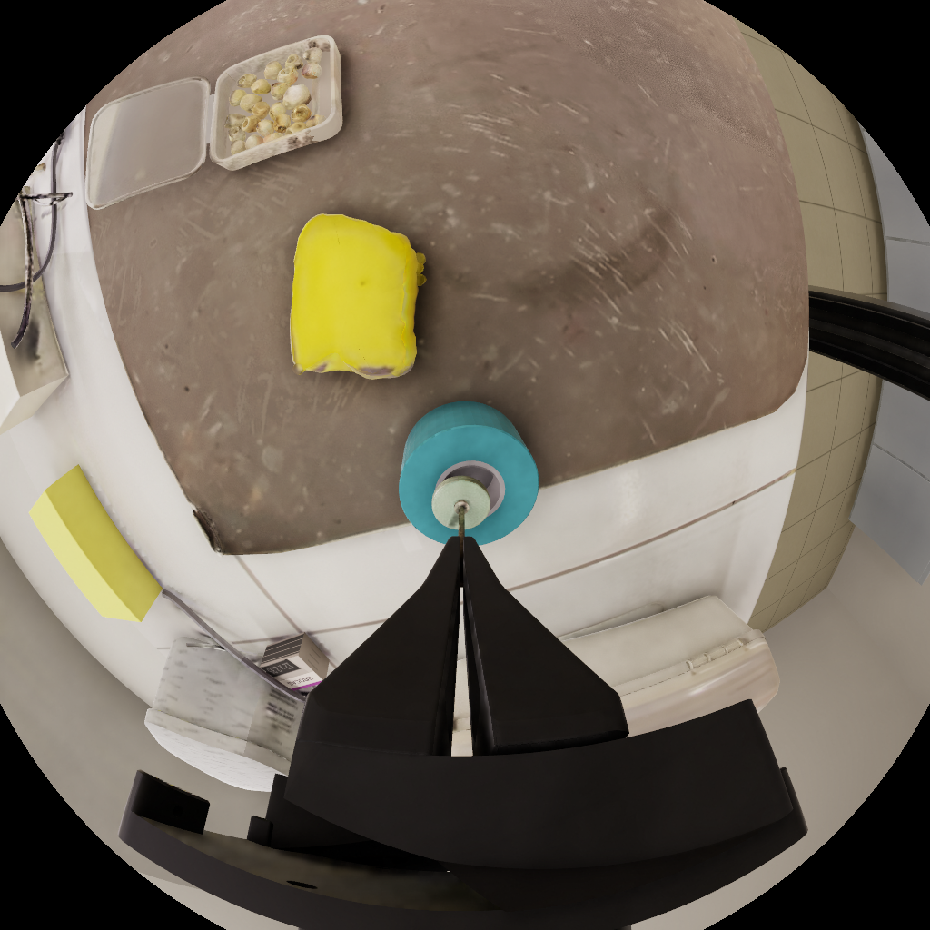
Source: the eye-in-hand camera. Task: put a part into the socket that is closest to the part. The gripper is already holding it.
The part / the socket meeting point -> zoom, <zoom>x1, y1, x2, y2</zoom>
<zoom>390, 410, 560, 580</zoom>
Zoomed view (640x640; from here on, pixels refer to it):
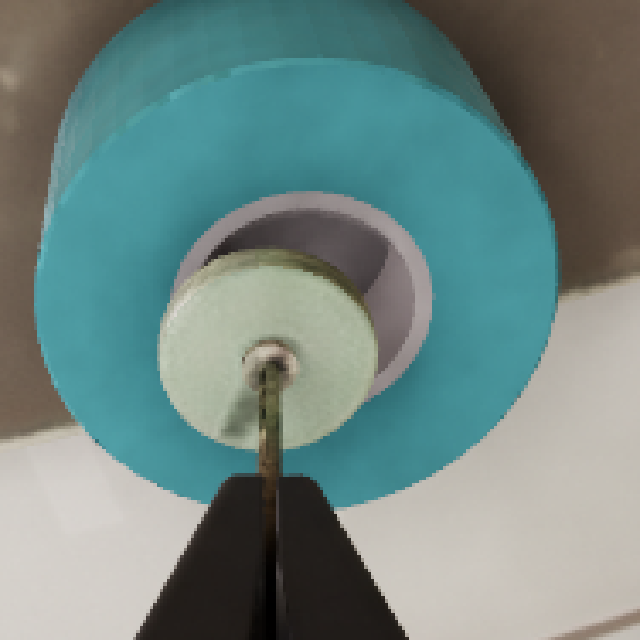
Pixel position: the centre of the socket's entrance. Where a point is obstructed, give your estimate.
x=302, y=311
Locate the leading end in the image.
x=266, y=340
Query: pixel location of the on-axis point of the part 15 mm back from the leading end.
x=274, y=419
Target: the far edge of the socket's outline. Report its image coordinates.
x=317, y=403
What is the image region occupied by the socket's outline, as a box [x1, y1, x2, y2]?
[187, 208, 414, 405]
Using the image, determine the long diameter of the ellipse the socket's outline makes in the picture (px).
228 px
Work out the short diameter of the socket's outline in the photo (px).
194 px
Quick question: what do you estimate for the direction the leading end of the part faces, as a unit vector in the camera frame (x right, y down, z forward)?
[-0.06, -0.42, 0.90]
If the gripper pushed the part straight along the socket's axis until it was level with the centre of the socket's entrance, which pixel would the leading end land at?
x=262, y=314
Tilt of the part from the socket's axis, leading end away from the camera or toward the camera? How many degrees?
Away, 1.6°
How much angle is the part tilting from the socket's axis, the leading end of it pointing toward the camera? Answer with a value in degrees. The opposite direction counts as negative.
-1.6
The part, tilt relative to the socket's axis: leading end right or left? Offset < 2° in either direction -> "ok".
ok
